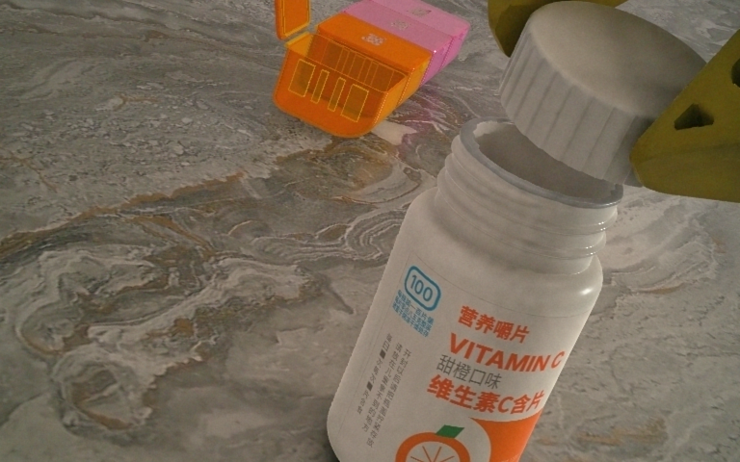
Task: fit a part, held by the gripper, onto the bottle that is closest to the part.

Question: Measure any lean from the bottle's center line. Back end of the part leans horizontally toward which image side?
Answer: Right
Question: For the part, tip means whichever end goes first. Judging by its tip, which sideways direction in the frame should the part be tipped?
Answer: Right
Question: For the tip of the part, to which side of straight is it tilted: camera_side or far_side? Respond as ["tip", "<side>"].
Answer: ["tip", "far_side"]
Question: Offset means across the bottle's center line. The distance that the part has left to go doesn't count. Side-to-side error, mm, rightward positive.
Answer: 6.5 mm
